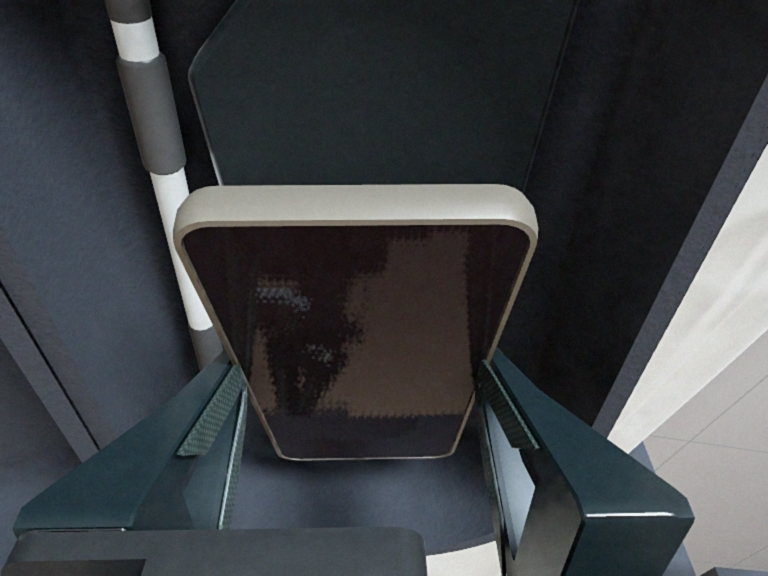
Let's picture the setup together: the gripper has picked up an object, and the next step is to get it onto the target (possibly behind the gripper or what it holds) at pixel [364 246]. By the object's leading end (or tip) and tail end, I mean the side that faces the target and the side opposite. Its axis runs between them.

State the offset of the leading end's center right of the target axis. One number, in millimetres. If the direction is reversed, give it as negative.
-0.4
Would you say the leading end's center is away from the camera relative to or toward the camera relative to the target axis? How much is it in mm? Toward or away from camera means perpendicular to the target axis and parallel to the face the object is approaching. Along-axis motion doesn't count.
Away, 27.0 mm
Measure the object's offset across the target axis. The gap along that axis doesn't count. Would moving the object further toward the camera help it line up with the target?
Yes
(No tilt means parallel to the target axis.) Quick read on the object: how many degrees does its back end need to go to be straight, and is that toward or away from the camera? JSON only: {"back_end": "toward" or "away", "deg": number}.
{"back_end": "toward", "deg": 14}
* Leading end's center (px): (363, 356)
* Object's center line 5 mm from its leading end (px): (363, 371)
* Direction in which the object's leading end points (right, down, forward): [-0.02, -0.85, 0.53]
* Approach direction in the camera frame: [-0.03, -0.69, 0.72]
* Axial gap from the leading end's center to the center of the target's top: 21.2 mm
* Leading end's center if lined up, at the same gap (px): (364, 294)
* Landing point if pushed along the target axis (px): (363, 307)
